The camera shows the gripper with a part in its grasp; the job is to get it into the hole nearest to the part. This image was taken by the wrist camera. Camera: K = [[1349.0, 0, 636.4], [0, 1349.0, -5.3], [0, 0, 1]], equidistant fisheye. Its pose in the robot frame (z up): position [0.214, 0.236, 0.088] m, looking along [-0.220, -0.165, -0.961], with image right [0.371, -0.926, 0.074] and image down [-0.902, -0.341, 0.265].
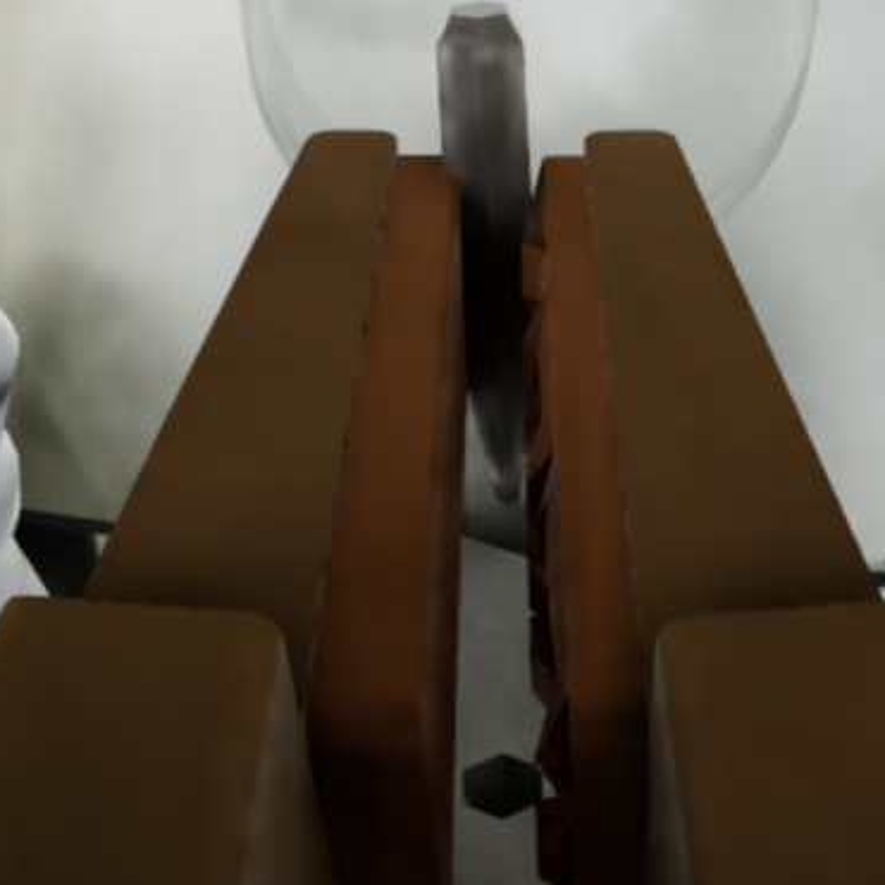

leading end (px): x=508, y=495
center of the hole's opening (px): x=502, y=785
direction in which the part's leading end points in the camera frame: [0.01, 0.96, 0.26]
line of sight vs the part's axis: 54 degrees
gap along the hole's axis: 23.1 mm
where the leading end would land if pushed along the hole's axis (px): x=528, y=783
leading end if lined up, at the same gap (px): x=477, y=497
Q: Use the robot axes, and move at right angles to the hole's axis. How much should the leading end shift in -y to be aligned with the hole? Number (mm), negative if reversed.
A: -1.5
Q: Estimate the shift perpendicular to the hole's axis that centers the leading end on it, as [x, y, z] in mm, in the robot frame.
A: [-0.6, 1.5, 0.1]
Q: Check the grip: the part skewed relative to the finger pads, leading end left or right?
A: right
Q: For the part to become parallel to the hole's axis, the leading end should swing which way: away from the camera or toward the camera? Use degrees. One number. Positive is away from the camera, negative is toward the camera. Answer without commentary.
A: 0
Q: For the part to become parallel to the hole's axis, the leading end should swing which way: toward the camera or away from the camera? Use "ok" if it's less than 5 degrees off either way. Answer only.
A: ok
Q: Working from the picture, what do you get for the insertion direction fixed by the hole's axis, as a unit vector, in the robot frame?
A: [-0.93, -0.37, 0.00]
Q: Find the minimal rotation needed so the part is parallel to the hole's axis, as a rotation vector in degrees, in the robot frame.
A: [0, 0, -1]
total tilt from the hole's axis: 1 degree
